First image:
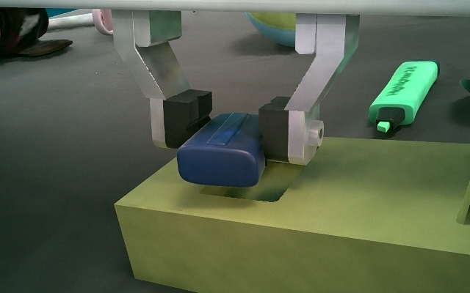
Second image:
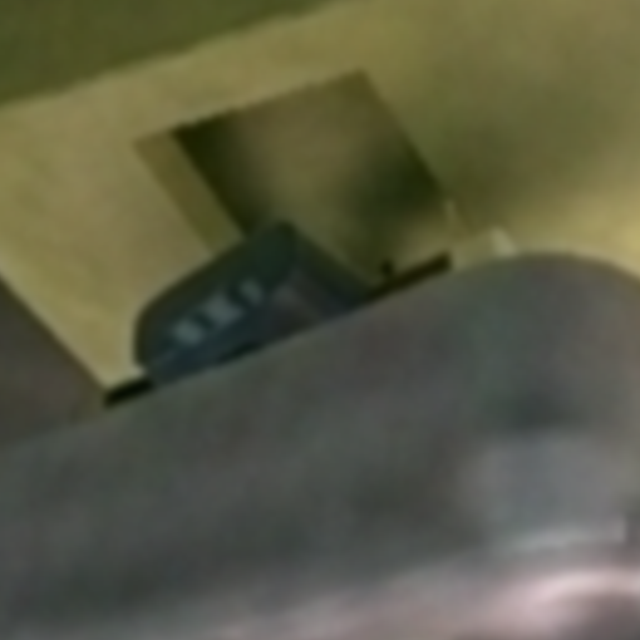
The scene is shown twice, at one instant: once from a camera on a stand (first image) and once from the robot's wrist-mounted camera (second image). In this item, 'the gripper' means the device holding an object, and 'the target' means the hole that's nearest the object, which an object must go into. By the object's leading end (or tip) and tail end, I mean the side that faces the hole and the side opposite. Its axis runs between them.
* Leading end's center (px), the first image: (232, 164)
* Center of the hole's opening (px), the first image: (263, 168)
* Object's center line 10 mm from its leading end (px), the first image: (232, 136)
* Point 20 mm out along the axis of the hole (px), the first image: (255, 115)
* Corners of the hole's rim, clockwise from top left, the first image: (197, 193), (254, 142), (324, 146), (276, 202)
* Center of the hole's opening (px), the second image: (328, 229)
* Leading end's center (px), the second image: (325, 342)
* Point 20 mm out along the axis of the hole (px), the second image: (323, 379)
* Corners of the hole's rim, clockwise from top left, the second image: (121, 141), (378, 64), (509, 301), (289, 355)
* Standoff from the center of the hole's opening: 7 mm
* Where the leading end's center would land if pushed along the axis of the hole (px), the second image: (327, 296)
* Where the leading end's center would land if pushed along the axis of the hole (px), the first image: (236, 182)

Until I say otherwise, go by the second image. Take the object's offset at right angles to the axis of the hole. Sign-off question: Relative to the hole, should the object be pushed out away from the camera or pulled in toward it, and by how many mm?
In toward the camera, 12 mm

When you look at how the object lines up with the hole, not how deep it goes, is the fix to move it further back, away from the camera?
No

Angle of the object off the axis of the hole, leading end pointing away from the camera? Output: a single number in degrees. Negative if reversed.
8

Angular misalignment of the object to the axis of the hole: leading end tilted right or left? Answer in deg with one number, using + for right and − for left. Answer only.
-3

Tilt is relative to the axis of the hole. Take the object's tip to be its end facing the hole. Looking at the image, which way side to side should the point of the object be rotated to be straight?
Right

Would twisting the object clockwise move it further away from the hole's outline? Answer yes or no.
No

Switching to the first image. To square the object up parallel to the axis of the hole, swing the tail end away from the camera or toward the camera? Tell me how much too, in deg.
1° toward

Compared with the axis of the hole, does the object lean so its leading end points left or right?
Left
